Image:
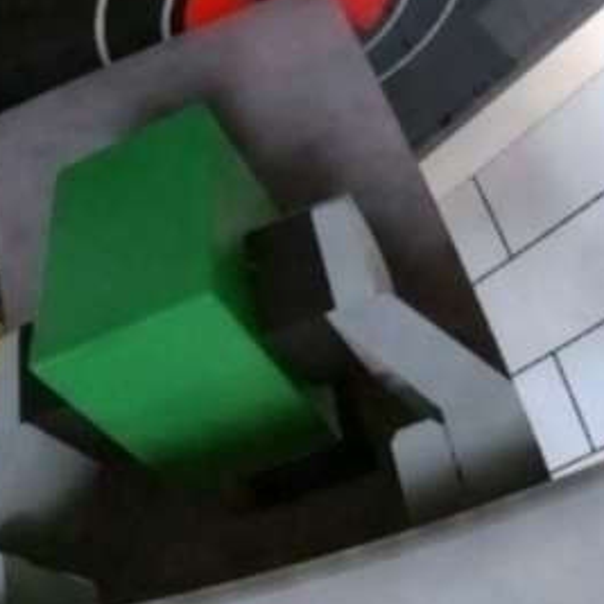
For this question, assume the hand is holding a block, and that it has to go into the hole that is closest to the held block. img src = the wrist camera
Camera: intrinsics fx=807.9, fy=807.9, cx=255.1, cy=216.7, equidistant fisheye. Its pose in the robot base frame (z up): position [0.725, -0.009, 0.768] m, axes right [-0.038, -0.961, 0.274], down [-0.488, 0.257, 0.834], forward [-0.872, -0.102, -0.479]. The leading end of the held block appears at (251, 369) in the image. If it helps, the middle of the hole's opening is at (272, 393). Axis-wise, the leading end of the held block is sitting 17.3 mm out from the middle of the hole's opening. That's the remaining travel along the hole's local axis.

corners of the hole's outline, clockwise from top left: (177, 322), (310, 272), (378, 469), (232, 519)
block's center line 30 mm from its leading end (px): (147, 254)
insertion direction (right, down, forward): [0.26, 0.42, 0.87]
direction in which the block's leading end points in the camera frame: [0.46, 0.64, 0.62]
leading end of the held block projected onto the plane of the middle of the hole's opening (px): (276, 393)
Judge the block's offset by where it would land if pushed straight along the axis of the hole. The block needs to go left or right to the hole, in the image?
Left
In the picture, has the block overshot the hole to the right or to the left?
It has overshot to the right.
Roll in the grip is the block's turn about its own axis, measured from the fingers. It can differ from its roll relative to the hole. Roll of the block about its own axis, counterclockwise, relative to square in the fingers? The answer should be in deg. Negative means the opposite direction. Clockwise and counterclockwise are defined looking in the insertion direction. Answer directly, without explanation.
-1
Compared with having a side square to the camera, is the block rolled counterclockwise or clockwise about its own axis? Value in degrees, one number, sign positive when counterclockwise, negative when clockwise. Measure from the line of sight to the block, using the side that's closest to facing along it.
-28
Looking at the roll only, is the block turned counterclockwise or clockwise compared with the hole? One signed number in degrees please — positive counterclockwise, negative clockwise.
-4
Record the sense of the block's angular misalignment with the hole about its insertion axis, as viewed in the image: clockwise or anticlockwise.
clockwise
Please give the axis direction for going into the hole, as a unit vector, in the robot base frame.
[-0.97, -0.23, 0.00]
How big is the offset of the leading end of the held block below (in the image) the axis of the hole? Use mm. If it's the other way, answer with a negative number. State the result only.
0
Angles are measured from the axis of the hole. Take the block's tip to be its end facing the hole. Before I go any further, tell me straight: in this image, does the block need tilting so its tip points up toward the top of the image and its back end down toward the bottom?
Yes
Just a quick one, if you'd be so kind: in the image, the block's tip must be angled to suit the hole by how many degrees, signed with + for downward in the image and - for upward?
-18°
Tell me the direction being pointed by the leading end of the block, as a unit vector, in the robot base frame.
[-0.87, -0.34, 0.36]
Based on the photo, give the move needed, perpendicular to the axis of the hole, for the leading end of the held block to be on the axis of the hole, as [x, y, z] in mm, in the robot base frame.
[-0.2, 0.6, -0.3]
